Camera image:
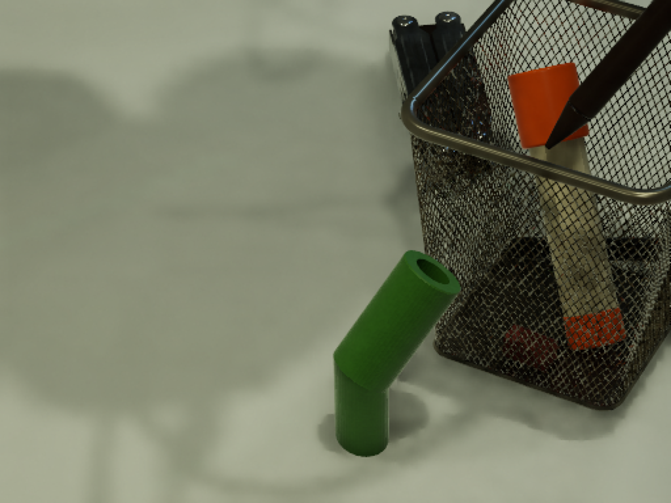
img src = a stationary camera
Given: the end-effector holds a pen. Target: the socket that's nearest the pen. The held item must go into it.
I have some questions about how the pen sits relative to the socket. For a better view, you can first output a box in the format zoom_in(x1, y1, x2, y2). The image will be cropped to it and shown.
zoom_in(301, 20, 671, 390)
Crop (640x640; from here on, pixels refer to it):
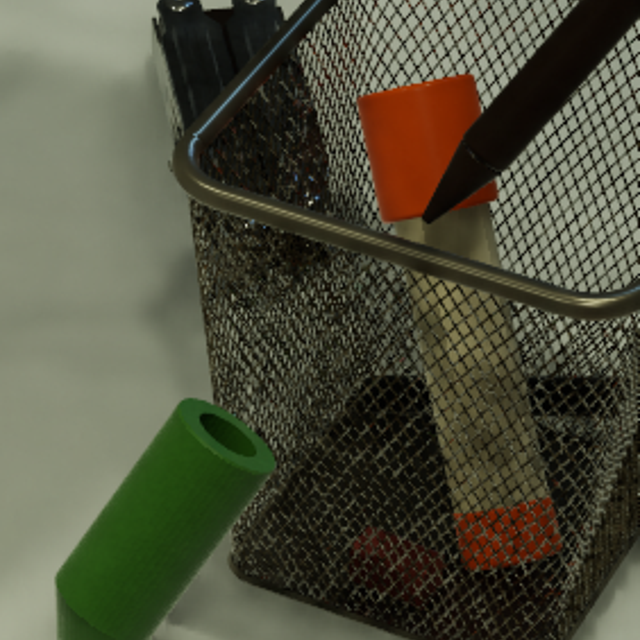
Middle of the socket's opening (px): (227, 434)
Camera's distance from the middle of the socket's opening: 76.4 cm
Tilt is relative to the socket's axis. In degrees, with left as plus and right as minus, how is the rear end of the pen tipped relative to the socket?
-5°
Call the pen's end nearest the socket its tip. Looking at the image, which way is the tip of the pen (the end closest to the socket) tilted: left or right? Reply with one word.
left
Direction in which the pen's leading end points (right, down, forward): [-0.62, 0.73, 0.31]
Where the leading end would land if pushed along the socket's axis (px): (257, 449)
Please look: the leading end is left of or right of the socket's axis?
Right
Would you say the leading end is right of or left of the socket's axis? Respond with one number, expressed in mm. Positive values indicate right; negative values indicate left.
6.2
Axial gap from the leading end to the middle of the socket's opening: 56.0 mm
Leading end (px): (425, 221)
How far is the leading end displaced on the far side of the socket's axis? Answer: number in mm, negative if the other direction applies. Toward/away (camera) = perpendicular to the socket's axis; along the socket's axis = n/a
3.0
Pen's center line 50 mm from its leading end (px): (602, 18)
